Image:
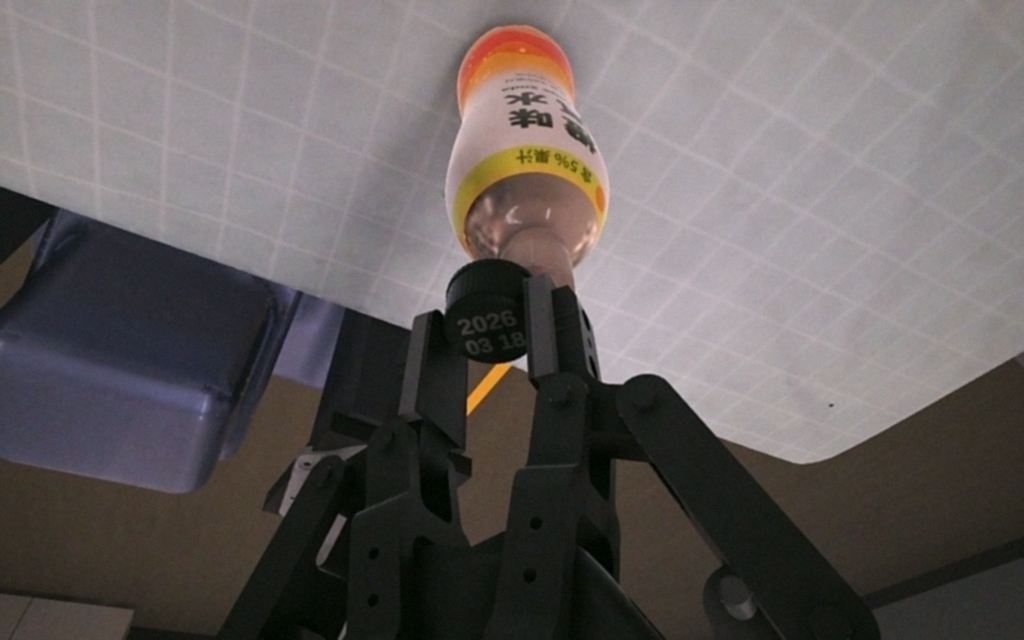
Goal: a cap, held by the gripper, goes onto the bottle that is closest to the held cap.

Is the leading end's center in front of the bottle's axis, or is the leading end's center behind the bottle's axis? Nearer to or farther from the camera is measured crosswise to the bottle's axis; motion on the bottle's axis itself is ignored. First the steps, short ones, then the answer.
Leading end at (494,297), bottle at (537,294)
Gap along the axis ≈ 5.7 mm
Pushed straight on, it lands at (494,285)
Its miss has a component of 11.5 px toward the viewer
Scale that way ≈ 2.3 px/mm
Offset = 11.5 / 2.3 = 5.0 mm
Final answer: in front
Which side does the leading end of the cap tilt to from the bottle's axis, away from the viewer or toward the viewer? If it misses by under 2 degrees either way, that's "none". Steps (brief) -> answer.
Leading end at (494,297)
10 mm back along its center line: (492,318)
If it were straight, that would be at (495,319)
The difference has a component of 1.5 px toward the viewer
At about 2.37 px/mm, that's 1.5 / 2.37 = 0.6 mm
Its rear end leans asin(0.6 / 10) = 3° that way, so its leading end points away from the viewer
Final answer: away
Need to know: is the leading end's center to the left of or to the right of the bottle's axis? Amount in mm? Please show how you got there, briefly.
Leading end at (494,297), bottle at (537,294)
Gap along the axis ≈ 5.7 mm
Pushed straight on, it lands at (494,285)
Its miss has a component of 42.7 px to the left
Scale that way ≈ 3.05 px/mm
Offset = 42.7 / 3.05 = 14.0 mm
Final answer: left, 14.0 mm
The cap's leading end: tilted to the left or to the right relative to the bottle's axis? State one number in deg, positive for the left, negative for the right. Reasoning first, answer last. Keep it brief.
Leading end at (494,297)
10 mm back along its center line: (492,318)
If it were straight, that would be at (495,319)
The difference has a component of 2.5 px to the left
At about 3.29 px/mm, that's 2.5 / 3.29 = 0.8 mm
Its rear end leans asin(0.8 / 10) = 5° that way, so its leading end points to the right
Final answer: -5
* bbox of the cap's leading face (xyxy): [446, 257, 542, 333]
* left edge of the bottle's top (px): (499,296)
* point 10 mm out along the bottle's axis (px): (540,315)
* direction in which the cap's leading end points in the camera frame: [0.04, -0.65, 0.75]
